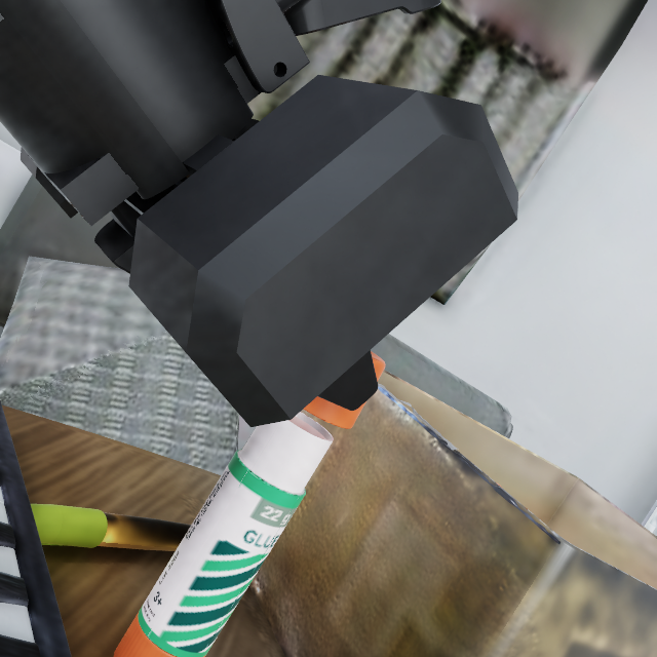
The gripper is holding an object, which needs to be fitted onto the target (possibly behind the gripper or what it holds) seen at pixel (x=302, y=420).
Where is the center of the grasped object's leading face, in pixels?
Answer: [315, 407]

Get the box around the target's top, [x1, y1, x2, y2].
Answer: [271, 401, 333, 441]

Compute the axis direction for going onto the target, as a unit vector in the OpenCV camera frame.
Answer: [-0.52, 0.85, 0.08]

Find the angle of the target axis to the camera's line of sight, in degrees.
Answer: 79 deg

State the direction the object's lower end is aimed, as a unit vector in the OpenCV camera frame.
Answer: [-0.48, 0.87, 0.08]

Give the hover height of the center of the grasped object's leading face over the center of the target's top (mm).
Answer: 5.6 mm

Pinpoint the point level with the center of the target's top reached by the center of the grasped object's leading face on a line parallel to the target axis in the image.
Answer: [306, 422]

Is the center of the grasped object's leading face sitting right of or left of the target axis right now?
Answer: Right

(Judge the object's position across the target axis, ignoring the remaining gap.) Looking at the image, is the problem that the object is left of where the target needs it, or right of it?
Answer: It's right of it.

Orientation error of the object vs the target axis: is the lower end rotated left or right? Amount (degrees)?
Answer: Right, 2 deg

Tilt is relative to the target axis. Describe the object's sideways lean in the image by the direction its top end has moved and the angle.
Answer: Left, 2°

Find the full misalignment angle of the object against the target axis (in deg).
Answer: 2 deg
